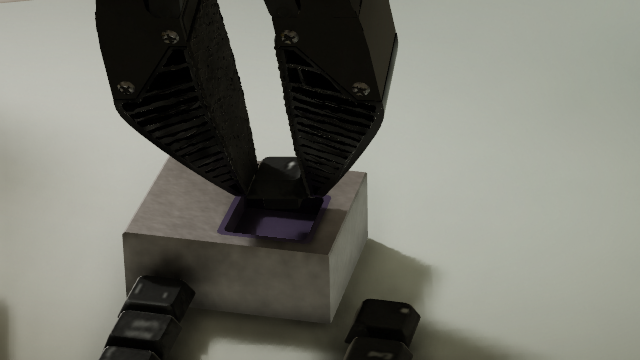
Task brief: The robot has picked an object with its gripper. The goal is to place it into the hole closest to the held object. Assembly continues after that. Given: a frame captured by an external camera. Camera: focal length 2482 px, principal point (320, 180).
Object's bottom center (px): (285, 200)
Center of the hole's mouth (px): (274, 214)
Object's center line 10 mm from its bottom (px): (281, 168)
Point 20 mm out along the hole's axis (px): (272, 152)
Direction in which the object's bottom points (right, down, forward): [0.11, 0.88, 0.47]
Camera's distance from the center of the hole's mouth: 70.1 cm
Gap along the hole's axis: 3.4 mm
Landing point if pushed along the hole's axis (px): (285, 210)
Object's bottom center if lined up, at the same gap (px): (274, 204)
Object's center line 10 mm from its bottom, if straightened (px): (284, 169)
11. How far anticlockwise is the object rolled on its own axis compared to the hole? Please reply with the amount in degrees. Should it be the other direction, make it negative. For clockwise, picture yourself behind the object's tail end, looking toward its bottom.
2.1
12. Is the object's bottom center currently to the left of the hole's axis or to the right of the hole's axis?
Right
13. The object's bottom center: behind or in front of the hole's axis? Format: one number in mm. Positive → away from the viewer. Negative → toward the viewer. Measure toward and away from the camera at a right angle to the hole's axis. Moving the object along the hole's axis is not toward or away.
2.1
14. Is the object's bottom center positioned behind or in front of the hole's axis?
Behind
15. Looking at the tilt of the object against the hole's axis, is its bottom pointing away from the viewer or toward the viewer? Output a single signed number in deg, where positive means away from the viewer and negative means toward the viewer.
-2.4
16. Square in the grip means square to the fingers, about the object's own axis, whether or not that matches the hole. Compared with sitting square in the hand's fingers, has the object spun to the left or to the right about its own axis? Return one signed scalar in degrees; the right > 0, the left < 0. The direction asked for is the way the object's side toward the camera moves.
0.0
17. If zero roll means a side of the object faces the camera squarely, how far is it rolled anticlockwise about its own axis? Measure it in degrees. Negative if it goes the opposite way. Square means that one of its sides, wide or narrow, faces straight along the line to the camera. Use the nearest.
-16.1
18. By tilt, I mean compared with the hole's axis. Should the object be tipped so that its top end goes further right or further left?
right
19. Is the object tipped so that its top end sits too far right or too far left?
left
